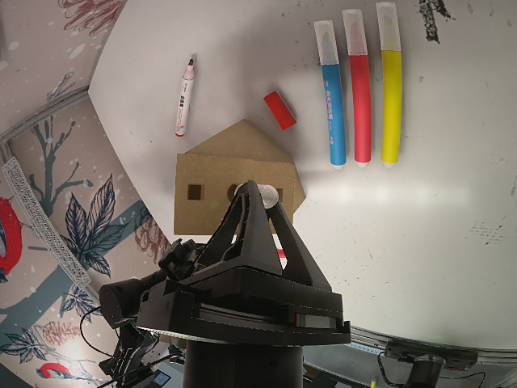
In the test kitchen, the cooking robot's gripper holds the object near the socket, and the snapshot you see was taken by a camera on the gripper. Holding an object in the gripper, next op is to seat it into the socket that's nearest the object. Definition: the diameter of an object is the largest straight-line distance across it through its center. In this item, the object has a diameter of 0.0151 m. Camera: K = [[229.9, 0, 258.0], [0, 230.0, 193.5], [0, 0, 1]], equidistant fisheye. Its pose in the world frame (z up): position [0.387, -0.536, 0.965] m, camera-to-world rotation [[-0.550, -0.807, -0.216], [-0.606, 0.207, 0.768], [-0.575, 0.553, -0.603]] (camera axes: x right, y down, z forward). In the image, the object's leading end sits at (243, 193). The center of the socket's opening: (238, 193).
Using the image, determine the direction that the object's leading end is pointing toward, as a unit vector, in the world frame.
[0.13, 0.96, -0.27]
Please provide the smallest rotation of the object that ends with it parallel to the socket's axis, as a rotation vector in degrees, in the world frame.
[-5, 3, 7]
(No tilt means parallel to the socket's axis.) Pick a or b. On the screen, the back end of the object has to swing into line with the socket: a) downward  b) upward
b
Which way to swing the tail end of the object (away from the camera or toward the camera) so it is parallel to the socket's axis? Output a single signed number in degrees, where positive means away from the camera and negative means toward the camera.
-8
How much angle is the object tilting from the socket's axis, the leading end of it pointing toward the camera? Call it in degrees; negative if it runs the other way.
+8
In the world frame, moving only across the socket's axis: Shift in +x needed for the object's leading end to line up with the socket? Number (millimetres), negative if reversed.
-1.0
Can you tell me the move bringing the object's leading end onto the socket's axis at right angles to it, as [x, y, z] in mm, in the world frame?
[-1.0, -0.4, -1.2]
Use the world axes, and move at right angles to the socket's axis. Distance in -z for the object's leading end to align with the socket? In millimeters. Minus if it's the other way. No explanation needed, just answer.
+1.2
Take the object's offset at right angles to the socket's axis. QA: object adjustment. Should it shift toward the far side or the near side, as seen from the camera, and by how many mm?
Far side, 1.6 mm
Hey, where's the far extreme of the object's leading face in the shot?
(252, 193)
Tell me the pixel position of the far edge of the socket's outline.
(248, 193)
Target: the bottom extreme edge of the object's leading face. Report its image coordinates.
(243, 203)
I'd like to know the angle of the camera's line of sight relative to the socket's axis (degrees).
17°
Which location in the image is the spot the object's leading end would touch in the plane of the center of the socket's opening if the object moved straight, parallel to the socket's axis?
(236, 193)
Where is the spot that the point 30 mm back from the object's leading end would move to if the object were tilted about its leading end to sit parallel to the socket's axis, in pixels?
(257, 193)
